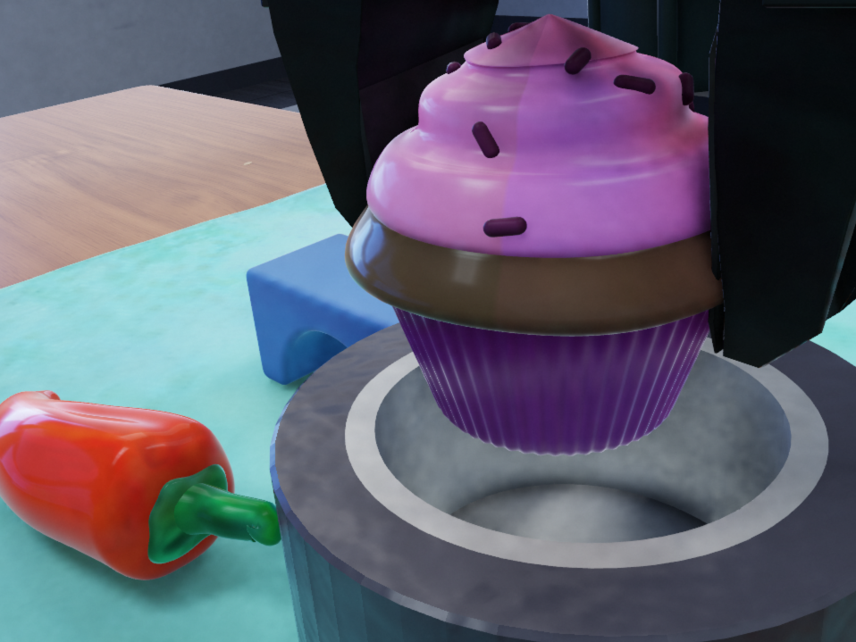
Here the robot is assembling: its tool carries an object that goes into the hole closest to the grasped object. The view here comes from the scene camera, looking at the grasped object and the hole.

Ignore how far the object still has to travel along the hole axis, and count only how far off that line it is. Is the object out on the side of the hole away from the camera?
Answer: No
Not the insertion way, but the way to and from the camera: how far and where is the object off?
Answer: 1 mm too close to the camera
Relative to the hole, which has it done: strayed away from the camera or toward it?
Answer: toward
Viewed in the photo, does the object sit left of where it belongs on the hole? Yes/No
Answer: Yes
